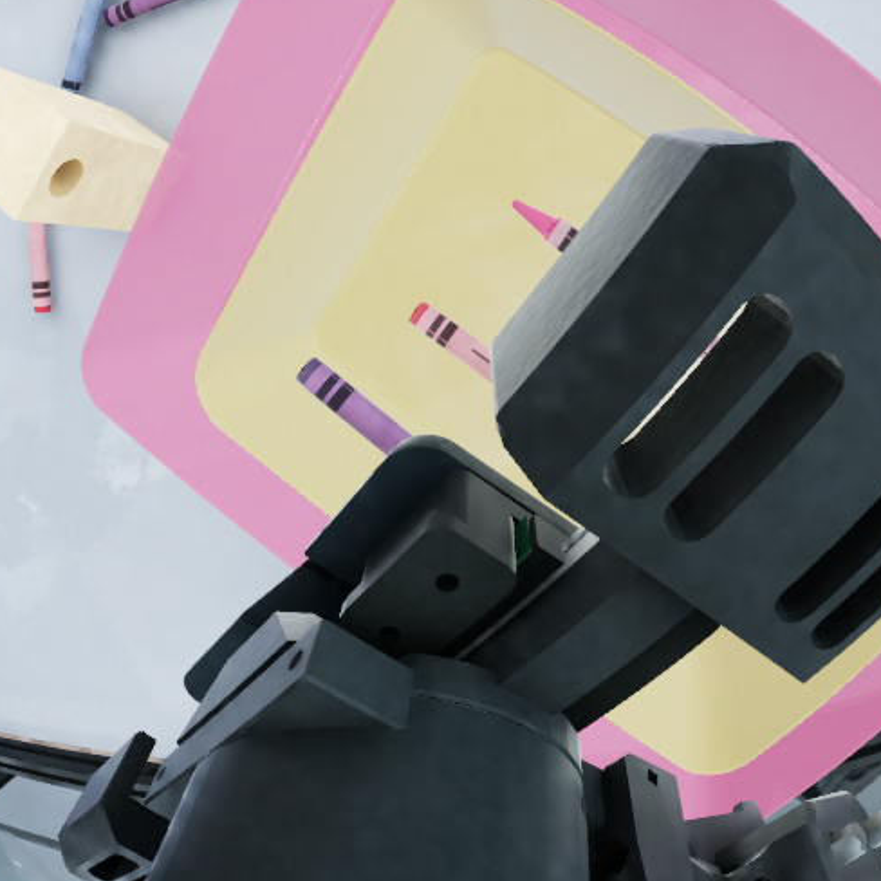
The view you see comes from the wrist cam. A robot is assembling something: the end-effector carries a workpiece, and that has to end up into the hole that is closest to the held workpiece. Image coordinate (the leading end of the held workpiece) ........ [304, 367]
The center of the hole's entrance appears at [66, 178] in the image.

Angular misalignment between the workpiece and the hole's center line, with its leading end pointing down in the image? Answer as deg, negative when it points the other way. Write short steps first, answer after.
Leading end at [304, 367]
30 mm back along its center line: [394, 441]
If it were straight, that would be at [395, 439]
The difference has a component of 2.0 px down in the image
At about 3.91 px/mm, that's 2.0 / 3.91 = 0.5 mm
Its rear end leans asin(0.5 / 30) = 1° that way, so its leading end points up in the image
=> -1

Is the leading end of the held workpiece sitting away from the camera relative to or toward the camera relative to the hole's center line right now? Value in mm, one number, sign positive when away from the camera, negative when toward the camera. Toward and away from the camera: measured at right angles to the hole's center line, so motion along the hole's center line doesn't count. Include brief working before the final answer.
Leading end at [304, 367], hole at [66, 178]
Gap along the axis ≈ 92.6 mm
Pushed straight in, it lands at [71, 182]
Its miss has a component of 6.5 px away from the camera
Scale that way ≈ 1.87 px/mm
Offset = 6.5 / 1.87 = 3.5 mm
=> 3.5
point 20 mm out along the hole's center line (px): [109, 212]
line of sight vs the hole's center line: 54°
